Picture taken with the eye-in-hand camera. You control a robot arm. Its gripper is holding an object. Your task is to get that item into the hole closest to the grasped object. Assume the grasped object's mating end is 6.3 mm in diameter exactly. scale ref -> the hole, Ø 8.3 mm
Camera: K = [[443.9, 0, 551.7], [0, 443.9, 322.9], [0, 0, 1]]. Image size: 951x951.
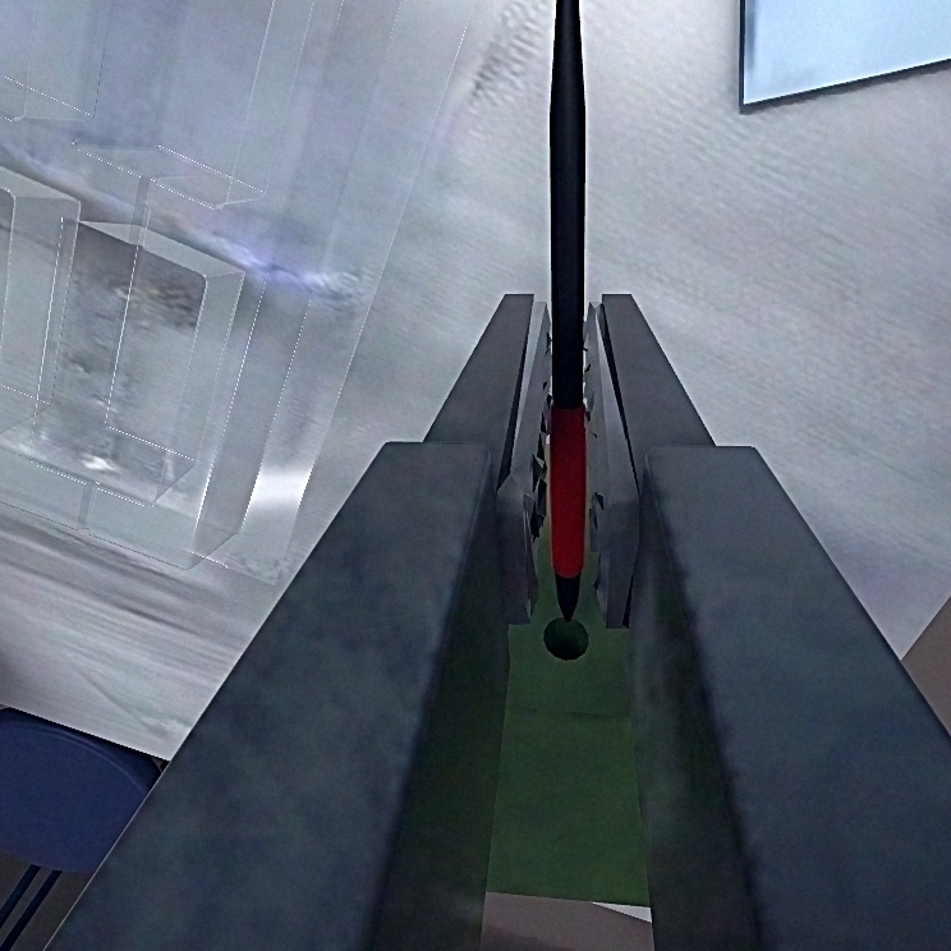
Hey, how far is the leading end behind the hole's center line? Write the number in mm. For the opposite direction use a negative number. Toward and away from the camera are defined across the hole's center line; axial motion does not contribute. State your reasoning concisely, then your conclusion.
Leading end at [567, 619], hole at [566, 637]
Gap along the axis ≈ 1.6 mm
Pushed straight in, it lands at [567, 626]
Its miss has a component of 11.2 px away from the viewer
Scale that way ≈ 5.03 px/mm
Offset = 11.2 / 5.03 = 2.2 mm
Final answer: 2.2
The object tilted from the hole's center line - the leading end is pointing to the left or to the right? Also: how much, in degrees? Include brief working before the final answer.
Leading end at [567, 619]
50 mm back along its center line: [568, 367]
If it were straight, that would be at [592, 368]
The difference has a component of 24.2 px to the left
At about 6.41 px/mm, that's 24.2 / 6.41 = 3.8 mm
Its tail end leans asin(3.8 / 50) = 4° that way, so its leading end points to the right
Final answer: Right, 4°
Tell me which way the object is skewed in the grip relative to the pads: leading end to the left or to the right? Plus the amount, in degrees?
0°
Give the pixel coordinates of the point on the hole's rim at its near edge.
[563, 660]
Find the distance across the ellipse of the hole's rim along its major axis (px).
46 px
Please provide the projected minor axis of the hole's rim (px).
41 px
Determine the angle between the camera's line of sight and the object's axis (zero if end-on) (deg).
41°
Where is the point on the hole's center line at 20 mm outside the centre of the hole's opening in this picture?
[575, 547]
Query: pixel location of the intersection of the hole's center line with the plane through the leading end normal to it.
[566, 630]
